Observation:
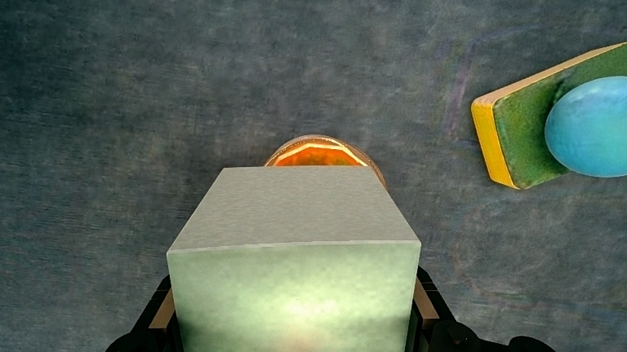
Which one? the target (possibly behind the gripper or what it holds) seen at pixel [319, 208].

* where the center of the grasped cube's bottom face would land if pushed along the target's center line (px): (298, 215)
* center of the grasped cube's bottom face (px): (298, 229)
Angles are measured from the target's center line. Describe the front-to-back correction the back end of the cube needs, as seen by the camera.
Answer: Leaning toward the camera
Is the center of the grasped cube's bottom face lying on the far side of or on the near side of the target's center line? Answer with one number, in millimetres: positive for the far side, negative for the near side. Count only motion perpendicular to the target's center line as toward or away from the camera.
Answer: 2.6
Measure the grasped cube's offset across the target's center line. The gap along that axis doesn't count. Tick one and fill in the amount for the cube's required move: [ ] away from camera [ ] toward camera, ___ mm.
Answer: Toward camera, 2.6 mm
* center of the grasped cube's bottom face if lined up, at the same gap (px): (323, 221)
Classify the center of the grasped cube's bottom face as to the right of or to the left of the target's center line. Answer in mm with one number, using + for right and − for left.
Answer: -13.2
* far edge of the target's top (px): (327, 273)
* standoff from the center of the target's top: 25.6 mm
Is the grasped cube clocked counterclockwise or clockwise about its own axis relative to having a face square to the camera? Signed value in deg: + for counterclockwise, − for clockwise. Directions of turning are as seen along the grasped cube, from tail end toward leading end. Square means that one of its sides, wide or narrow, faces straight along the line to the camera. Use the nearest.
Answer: 1
